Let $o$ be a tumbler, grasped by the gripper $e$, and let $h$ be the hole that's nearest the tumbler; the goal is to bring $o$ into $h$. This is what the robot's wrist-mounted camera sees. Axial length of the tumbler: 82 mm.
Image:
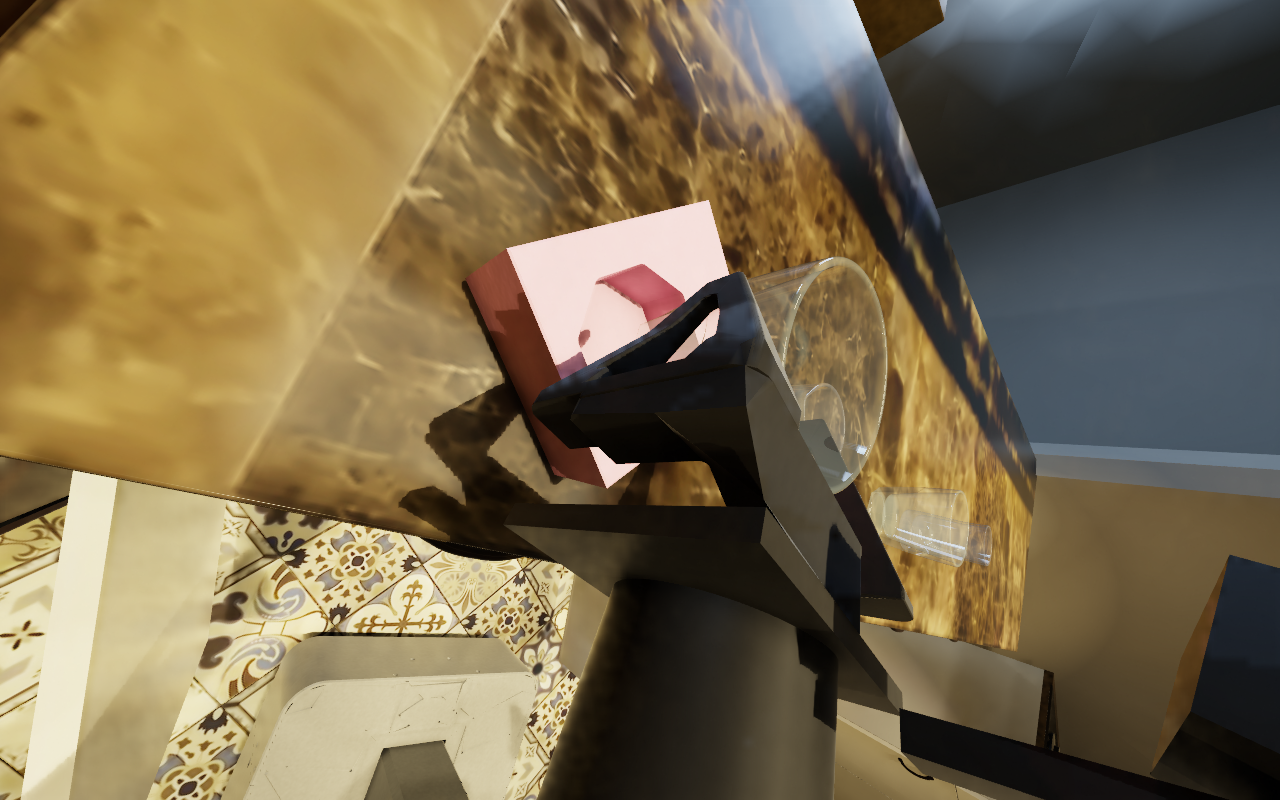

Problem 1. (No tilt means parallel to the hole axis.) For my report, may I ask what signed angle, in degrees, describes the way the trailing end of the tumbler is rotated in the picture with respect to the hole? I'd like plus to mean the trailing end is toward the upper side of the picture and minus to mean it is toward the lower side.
-4°

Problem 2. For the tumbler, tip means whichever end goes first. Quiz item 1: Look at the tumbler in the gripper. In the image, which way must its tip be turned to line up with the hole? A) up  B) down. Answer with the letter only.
B

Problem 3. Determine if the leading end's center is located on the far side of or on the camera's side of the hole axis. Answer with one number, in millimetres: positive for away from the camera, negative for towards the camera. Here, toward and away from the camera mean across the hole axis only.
12.3

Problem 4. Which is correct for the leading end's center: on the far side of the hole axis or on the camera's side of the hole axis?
far side

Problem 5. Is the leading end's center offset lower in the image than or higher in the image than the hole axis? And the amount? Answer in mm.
15.8 mm lower

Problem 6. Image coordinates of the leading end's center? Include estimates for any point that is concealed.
x=672, y=374

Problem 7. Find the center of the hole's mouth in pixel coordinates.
x=646, y=344

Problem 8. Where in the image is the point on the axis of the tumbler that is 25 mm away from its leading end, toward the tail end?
x=712, y=375

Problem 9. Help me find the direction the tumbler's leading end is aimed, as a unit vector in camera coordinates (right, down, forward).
[-0.65, -0.07, 0.76]

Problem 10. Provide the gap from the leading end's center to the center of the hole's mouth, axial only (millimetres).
2.8

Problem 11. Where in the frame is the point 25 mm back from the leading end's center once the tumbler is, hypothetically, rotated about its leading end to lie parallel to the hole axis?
x=712, y=370

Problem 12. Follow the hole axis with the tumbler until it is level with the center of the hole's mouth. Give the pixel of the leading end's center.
x=668, y=374
